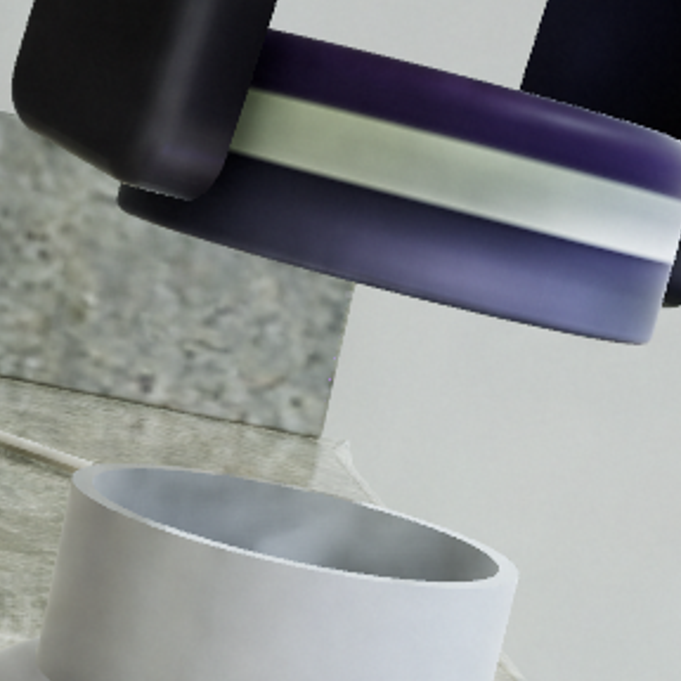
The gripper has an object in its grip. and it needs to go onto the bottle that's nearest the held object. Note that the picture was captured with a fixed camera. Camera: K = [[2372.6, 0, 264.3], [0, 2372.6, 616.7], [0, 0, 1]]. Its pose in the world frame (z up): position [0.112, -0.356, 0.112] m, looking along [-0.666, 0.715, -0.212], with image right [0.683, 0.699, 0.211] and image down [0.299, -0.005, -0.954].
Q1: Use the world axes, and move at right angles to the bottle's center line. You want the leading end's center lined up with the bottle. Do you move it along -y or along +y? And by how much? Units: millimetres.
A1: -y, 1.4 mm
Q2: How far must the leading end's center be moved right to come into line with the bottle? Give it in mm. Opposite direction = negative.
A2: -2.2
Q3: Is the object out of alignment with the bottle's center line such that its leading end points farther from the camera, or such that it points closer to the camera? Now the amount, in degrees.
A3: Closer, 1°
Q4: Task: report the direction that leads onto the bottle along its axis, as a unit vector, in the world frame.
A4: [0.00, 0.00, -1.00]
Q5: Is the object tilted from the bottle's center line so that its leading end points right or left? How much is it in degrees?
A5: Left, 2°
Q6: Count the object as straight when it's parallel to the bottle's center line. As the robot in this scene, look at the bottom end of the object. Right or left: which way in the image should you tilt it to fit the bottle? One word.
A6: right
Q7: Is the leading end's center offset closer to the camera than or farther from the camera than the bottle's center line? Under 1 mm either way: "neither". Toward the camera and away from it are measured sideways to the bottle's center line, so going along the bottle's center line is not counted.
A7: neither
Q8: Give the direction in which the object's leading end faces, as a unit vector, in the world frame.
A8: [-0.01, -0.04, -1.00]
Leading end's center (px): [382, 275]
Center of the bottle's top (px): [296, 522]
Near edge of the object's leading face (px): [381, 290]
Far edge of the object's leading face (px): [382, 264]
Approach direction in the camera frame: [-0.21, 0.95, 0.21]
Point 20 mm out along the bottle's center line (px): [355, 257]
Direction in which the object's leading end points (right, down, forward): [-0.25, 0.95, 0.19]
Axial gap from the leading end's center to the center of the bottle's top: 19.2 mm
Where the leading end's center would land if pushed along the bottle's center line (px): [325, 529]
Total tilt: 2°
